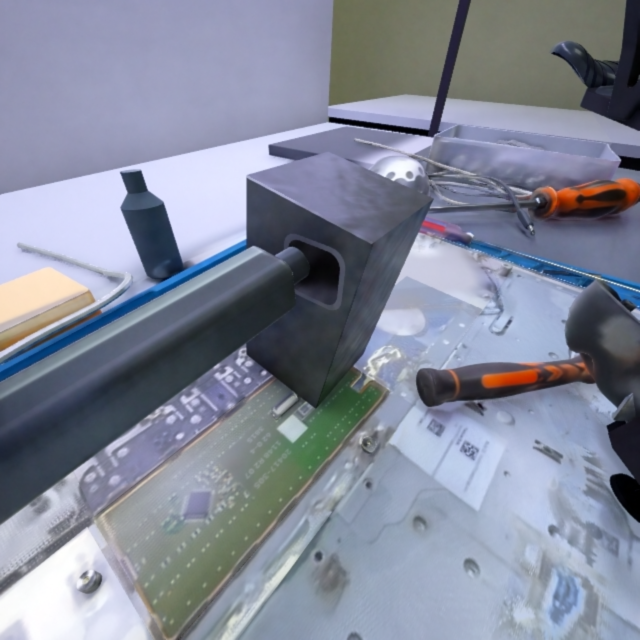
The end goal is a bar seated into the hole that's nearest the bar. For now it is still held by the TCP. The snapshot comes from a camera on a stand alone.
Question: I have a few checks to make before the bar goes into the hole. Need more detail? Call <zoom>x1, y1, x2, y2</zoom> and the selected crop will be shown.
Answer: <zoom>60, 120, 390, 450</zoom>
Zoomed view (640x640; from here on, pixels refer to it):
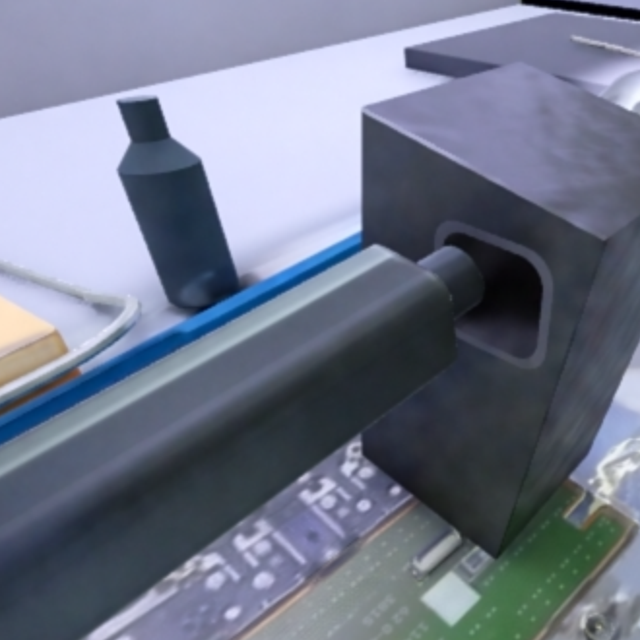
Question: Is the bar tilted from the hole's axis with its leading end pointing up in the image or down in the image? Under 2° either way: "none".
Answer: none
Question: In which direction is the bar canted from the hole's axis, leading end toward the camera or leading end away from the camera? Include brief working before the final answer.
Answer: If it were straight, the bar would be seen about 48° from end-on
It's seen about 56° from end-on
Its tail end leans 56 - 48 = 8° away from the camera, so its leading end points toward the camera
Answer: toward
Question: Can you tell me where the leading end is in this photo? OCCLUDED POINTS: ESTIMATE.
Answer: (461, 275)
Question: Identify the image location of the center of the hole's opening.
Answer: (489, 297)
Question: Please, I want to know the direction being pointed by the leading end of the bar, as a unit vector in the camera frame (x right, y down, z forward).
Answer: [0.66, -0.54, 0.52]
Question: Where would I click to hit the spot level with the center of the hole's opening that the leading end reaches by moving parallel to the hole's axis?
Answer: (473, 268)
